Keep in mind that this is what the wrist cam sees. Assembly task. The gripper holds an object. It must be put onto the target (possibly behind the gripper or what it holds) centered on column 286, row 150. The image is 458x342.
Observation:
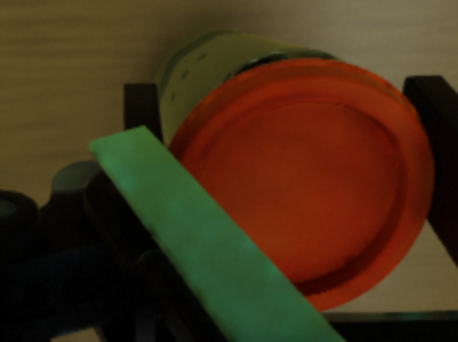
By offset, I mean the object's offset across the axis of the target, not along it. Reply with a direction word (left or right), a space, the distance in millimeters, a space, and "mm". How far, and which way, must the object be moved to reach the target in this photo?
right 6 mm

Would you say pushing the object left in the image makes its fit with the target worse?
Yes

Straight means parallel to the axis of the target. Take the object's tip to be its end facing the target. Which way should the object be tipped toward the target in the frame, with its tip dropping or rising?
dropping

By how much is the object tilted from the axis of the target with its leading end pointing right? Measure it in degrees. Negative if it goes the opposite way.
5

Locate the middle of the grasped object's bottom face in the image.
(292, 186)

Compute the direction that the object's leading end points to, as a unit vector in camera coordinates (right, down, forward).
[-0.02, -0.37, 0.93]

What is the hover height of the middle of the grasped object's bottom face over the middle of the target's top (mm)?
23 mm

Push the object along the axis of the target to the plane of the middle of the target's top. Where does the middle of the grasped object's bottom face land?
(258, 151)
